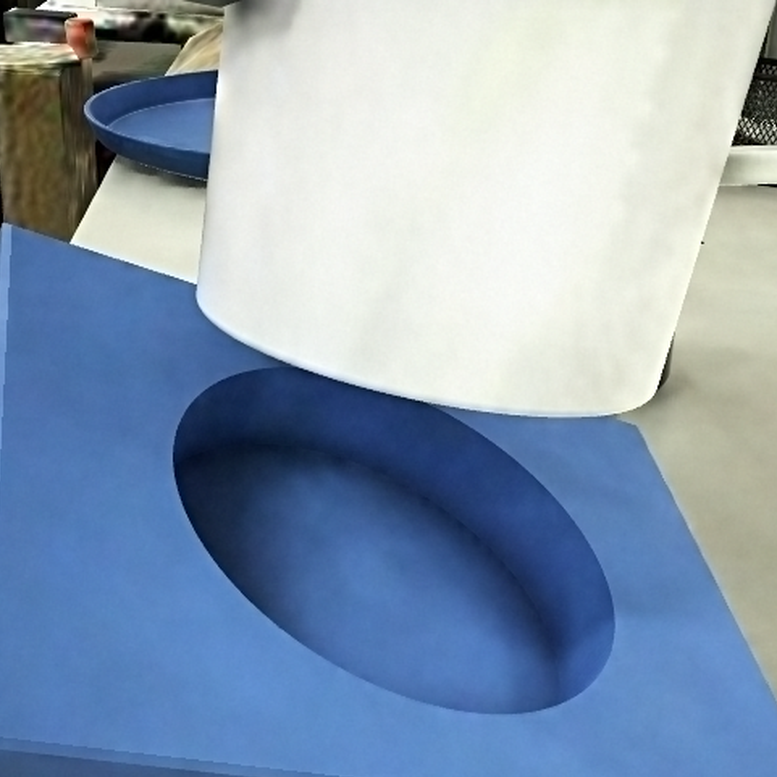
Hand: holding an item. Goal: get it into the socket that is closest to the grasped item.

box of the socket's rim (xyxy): [173, 367, 614, 713]
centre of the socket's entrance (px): [409, 524]
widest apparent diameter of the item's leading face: 468 px
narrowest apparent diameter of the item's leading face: 110 px
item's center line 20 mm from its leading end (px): [459, 202]
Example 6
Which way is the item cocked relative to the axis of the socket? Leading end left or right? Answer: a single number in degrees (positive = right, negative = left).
19
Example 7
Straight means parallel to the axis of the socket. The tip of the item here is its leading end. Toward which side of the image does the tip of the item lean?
Right
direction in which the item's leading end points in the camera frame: [-0.23, 0.93, 0.30]
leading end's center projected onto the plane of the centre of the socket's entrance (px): [367, 448]
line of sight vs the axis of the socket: 57°
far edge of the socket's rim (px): [465, 423]
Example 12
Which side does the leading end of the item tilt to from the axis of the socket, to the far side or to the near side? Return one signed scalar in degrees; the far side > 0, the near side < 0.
-11
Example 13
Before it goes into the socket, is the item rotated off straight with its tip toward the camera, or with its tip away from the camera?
It's rotated with its tip toward the camera.
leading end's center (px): [432, 341]
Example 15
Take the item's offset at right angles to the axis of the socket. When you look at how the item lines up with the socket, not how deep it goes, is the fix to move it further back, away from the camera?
No
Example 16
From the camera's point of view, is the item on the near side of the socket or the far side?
The far side.
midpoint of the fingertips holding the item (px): [480, 100]
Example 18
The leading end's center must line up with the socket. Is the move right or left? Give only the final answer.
right
